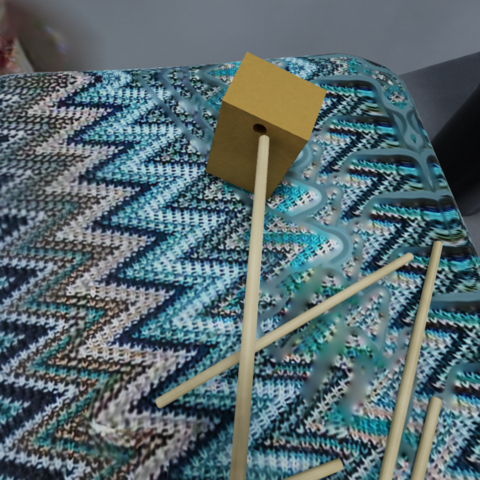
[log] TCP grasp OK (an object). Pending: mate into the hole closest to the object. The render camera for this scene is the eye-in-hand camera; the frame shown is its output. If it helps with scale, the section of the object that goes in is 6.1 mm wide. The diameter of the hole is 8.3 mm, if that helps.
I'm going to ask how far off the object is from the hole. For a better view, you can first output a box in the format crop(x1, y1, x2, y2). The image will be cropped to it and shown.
crop(220, 110, 320, 210)
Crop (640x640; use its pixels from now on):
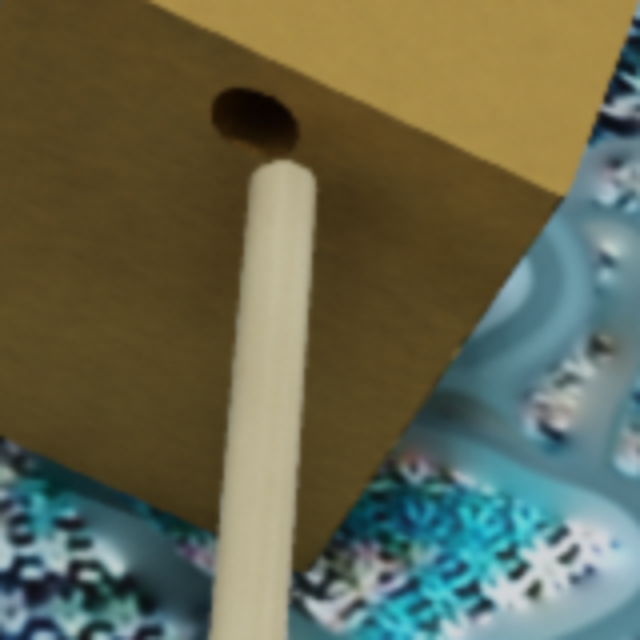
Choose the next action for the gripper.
Swing the object's tail end 15° left and 4° away from the camera, pivoting on its leading end. Move the object 4 mm left and 1 mm toward the camera. Then slide it straight in.
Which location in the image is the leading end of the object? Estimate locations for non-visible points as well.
(284, 175)
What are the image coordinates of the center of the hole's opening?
(254, 123)
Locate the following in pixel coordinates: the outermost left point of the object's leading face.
(252, 168)
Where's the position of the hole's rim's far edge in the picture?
(243, 151)
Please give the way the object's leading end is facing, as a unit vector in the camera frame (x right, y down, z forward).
[0.09, -0.91, 0.40]
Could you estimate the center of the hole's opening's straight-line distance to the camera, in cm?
21.1 cm
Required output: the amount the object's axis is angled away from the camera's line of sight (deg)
50°
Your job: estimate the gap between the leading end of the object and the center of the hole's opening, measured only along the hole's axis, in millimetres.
3 mm
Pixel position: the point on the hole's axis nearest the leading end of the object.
(243, 147)
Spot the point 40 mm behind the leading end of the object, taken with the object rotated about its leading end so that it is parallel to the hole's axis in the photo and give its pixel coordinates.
(127, 537)
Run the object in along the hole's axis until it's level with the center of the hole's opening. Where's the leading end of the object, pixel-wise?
(294, 150)
